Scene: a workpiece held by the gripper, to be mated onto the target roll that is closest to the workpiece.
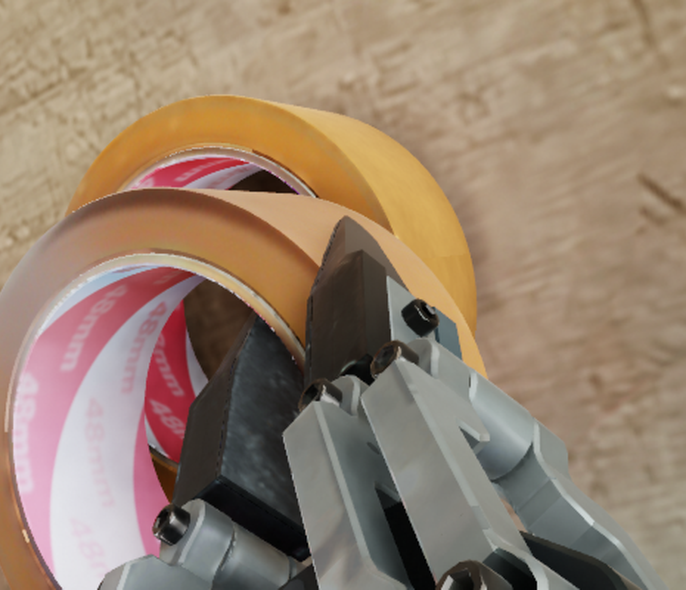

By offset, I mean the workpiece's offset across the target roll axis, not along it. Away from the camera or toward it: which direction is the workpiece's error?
Toward the camera.
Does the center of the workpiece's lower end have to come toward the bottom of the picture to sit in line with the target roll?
No
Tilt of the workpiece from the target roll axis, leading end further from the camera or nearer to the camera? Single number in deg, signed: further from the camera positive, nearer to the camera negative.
-1
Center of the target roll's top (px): (207, 316)
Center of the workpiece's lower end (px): (274, 425)
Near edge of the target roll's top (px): (403, 258)
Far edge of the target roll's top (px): (54, 361)
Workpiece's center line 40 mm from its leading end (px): (163, 460)
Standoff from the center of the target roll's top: 4 mm
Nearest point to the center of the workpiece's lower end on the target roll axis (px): (198, 317)
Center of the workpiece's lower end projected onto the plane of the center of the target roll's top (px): (282, 421)
